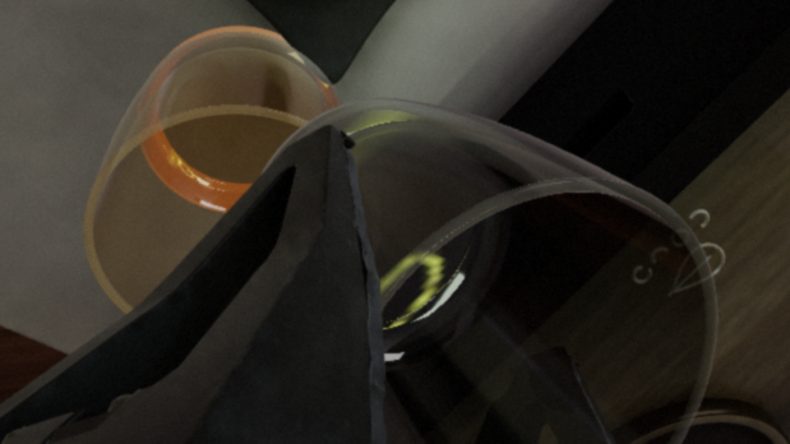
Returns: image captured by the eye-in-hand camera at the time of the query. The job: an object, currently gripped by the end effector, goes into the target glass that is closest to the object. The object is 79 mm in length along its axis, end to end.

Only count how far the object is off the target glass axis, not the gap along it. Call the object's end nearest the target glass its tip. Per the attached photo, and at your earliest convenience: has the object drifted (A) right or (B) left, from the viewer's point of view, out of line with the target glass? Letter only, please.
A
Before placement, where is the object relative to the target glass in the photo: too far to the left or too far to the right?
It's too far to the right.
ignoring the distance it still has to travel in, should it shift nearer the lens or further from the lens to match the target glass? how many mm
further from the lens, 6.3 mm
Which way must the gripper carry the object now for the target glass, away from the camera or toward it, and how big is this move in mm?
Away from the camera, 6.3 mm.
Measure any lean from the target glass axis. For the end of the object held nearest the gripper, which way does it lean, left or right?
right
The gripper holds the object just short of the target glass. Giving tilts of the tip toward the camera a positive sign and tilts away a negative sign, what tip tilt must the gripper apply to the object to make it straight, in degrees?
+9°
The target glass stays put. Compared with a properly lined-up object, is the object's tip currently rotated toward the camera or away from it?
The tip is rotated 9° away from the camera.
